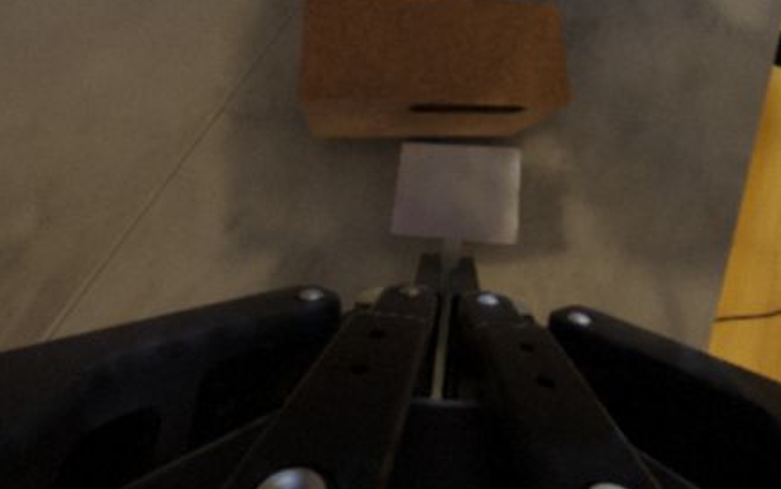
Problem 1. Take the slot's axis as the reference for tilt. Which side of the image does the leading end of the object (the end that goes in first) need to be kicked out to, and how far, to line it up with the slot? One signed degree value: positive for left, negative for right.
8°
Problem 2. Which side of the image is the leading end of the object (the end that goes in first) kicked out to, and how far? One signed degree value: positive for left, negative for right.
-8°
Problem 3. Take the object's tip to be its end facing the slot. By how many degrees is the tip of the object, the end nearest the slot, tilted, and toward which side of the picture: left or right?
8° to the right
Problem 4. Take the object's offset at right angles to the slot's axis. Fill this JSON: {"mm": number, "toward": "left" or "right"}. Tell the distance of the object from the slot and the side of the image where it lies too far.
{"mm": 3.2, "toward": "left"}
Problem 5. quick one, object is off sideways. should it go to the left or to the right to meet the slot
to the right
